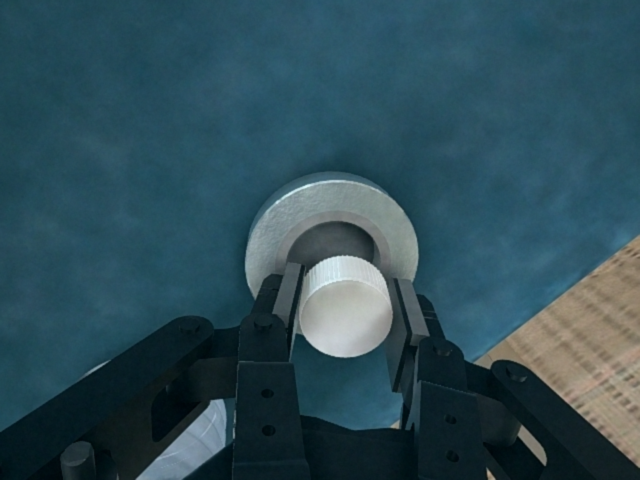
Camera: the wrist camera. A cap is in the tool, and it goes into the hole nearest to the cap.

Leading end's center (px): [343, 294]
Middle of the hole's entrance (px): [333, 266]
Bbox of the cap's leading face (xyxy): [299, 255, 387, 331]
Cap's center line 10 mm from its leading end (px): [345, 308]
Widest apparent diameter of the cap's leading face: 88 px
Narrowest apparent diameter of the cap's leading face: 76 px
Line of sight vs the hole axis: 27°
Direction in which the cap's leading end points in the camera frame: [0.00, -0.38, 0.93]
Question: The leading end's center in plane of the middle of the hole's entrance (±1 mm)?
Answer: No
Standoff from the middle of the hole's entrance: 6.0 mm
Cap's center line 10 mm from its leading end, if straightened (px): [347, 308]
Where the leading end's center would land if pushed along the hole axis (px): [341, 287]
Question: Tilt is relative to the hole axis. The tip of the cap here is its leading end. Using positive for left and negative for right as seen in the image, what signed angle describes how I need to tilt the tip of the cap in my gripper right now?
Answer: 6°
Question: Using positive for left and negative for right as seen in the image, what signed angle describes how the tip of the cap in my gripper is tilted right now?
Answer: -6°
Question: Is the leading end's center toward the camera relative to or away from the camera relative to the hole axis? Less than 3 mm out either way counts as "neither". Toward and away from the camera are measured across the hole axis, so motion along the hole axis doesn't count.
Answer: Away
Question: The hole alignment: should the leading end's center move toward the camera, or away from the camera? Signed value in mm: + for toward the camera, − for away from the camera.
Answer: 9.7
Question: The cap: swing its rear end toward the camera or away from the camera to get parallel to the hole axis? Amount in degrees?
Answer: Away, 2°
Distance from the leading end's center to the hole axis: 9.7 mm
